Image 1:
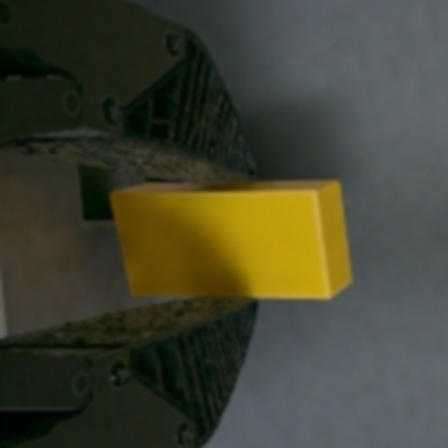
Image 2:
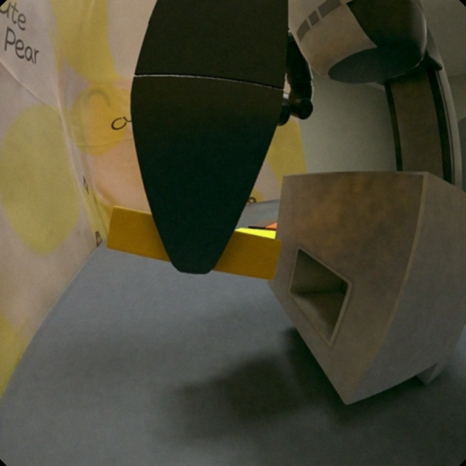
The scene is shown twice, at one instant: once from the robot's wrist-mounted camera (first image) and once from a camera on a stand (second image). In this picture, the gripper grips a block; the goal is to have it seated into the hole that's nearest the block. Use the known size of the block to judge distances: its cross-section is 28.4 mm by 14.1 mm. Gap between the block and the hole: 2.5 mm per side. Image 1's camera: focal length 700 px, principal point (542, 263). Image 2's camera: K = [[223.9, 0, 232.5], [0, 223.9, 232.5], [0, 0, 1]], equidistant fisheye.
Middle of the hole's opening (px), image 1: (101, 161)
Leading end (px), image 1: (138, 239)
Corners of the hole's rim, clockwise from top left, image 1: (71, 94), (119, 103), (129, 220), (83, 223)
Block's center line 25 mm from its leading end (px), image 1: (221, 239)
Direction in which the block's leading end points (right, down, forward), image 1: [-0.99, -0.01, 0.17]
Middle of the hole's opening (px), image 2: (313, 289)
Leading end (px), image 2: (266, 255)
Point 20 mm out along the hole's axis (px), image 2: (255, 289)
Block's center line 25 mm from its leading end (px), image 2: (203, 243)
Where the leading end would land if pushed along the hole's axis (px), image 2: (291, 256)
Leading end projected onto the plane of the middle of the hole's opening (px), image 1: (98, 240)
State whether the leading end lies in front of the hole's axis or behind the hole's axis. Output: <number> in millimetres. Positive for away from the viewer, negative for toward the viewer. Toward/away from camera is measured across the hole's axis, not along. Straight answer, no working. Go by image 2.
18.5
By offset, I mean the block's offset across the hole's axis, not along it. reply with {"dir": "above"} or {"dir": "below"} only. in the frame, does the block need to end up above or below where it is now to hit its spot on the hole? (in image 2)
{"dir": "below"}
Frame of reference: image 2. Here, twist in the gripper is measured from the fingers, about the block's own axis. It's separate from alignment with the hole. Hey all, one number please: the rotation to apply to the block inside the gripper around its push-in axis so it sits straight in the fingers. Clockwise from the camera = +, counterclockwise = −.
14°
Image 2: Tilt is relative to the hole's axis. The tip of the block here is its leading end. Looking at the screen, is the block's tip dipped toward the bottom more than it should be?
Yes
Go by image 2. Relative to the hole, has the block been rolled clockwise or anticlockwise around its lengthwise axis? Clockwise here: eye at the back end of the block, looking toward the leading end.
Anticlockwise
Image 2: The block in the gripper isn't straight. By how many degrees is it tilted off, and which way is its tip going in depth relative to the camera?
2°, tip away from the camera
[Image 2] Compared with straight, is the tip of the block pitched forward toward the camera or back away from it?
The tip is pitched back away from the camera.
